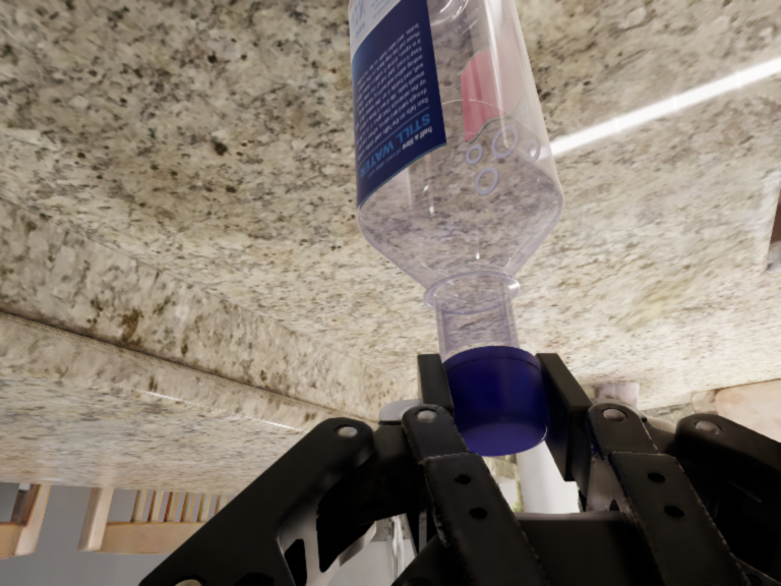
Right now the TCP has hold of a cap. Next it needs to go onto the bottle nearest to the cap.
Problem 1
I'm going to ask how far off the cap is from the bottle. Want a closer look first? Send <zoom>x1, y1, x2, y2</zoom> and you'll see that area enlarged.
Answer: <zoom>400, 290, 600, 490</zoom>
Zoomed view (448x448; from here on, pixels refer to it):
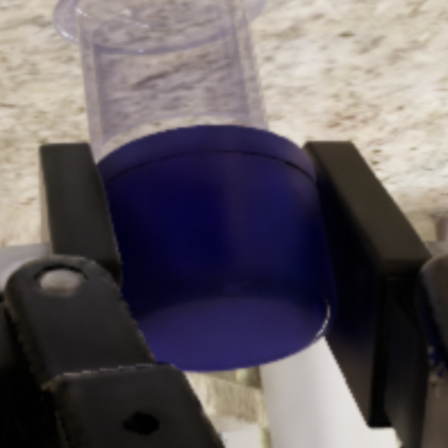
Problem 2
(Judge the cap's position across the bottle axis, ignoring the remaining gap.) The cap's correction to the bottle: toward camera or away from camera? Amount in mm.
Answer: Away from camera, 1.7 mm.
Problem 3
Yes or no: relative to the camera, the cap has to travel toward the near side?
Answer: No
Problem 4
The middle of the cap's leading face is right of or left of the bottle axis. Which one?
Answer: Right
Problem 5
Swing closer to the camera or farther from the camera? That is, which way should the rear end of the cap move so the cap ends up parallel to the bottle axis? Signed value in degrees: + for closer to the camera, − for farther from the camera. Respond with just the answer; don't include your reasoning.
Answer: -11.8
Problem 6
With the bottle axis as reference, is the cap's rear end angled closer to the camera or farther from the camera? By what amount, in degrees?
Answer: Closer, 11.8°
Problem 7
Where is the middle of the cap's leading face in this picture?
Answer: x=197, y=182
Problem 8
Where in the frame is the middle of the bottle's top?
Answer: x=179, y=143
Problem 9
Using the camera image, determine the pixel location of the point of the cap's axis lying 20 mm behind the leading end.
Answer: x=216, y=321
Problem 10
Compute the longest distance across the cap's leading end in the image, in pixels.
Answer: 230 px
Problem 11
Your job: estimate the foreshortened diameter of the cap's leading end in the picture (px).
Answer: 108 px
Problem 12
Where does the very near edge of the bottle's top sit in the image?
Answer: x=174, y=113
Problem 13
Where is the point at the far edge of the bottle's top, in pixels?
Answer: x=183, y=169
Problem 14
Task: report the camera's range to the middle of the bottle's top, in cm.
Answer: 17.0 cm
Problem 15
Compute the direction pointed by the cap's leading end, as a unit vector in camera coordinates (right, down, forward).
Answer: [-0.01, -0.80, 0.60]
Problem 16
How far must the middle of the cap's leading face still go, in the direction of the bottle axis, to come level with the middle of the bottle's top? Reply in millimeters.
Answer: 6.4 mm
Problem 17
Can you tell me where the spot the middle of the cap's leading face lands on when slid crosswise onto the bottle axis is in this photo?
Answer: x=185, y=187
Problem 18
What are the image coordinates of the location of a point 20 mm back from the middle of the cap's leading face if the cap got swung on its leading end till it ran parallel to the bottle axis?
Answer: x=219, y=330
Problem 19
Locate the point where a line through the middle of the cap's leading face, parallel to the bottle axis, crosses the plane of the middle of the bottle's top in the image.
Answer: x=190, y=138
